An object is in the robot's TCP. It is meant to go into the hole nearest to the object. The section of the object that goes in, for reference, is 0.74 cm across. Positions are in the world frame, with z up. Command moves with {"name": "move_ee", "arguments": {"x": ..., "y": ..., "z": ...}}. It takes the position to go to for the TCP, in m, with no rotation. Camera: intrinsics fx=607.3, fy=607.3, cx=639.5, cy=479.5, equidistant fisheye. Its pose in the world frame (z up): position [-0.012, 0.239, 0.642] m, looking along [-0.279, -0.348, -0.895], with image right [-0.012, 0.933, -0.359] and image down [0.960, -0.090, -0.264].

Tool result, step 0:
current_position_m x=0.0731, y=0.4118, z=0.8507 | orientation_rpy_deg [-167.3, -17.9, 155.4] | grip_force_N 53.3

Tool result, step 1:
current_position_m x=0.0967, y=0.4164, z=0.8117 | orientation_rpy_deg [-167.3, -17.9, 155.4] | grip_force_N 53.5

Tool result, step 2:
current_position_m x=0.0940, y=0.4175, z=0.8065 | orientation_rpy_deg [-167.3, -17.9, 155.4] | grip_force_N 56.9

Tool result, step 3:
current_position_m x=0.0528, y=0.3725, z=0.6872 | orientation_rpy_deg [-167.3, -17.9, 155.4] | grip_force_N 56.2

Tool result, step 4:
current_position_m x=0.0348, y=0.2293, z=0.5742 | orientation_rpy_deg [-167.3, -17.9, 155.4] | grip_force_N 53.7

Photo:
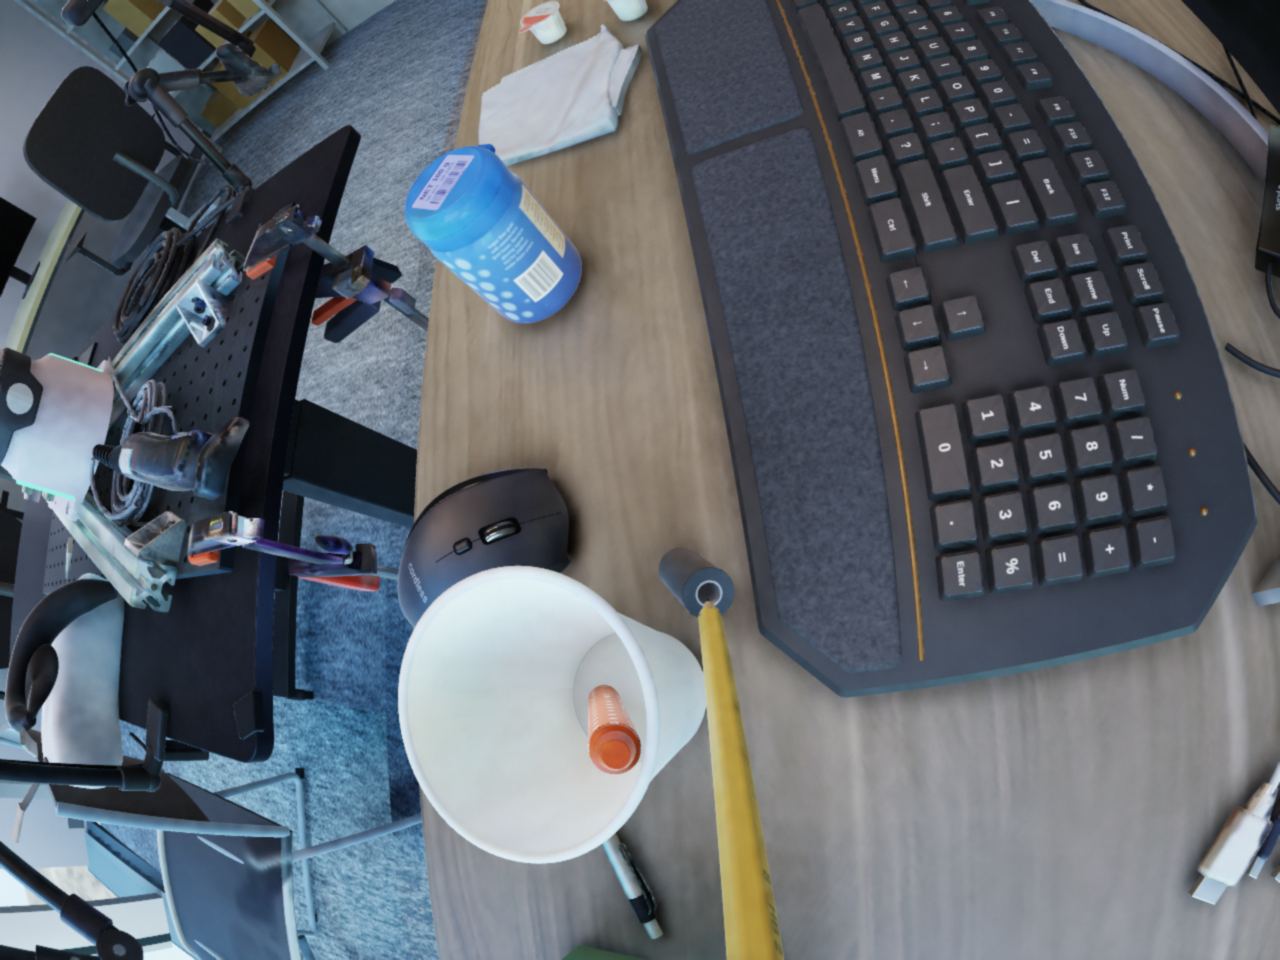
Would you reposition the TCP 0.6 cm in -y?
{"name": "move_ee", "arguments": {"x": 0.0348, "y": 0.2233, "z": 0.5742}}

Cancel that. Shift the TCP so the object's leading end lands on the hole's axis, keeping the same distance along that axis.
{"name": "move_ee", "arguments": {"x": 0.0345, "y": 0.2315, "z": 0.5730}}

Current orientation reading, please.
[-167.3, -17.9, 155.4]

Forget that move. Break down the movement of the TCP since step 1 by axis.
x=-0.0619, y=-0.1871, z=-0.2375
